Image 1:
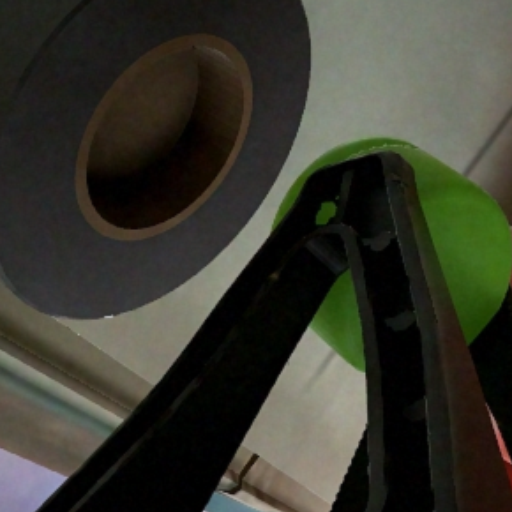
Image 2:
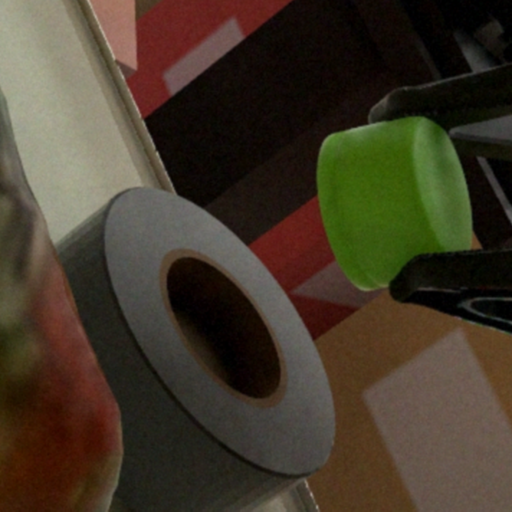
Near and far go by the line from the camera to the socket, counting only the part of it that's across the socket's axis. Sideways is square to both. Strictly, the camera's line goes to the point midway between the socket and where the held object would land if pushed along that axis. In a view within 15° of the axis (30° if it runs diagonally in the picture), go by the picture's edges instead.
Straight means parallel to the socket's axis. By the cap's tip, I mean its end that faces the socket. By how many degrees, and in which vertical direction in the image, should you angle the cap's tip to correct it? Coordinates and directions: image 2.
21° down
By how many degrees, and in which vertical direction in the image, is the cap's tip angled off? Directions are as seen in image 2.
21° up
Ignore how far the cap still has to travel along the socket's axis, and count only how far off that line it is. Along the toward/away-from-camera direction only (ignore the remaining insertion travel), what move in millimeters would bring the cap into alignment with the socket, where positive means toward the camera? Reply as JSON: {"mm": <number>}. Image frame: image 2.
{"mm": -2.9}
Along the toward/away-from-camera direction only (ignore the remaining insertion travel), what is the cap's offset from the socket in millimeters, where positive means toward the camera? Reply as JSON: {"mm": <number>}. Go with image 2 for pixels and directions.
{"mm": 2.9}
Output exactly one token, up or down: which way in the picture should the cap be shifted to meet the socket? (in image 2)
down
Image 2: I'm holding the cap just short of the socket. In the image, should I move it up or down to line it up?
down
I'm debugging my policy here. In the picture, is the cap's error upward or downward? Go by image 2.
Upward
